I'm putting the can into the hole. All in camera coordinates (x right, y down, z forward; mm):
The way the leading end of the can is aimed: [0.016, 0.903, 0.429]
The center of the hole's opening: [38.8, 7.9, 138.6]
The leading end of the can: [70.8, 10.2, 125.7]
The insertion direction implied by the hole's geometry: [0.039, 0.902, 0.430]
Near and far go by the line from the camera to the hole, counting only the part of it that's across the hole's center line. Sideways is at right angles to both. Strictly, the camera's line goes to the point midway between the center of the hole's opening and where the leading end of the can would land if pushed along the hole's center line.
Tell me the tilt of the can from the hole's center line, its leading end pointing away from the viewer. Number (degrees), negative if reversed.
-0.6

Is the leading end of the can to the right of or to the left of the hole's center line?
Right

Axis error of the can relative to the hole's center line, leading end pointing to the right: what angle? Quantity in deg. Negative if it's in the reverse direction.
-1.2
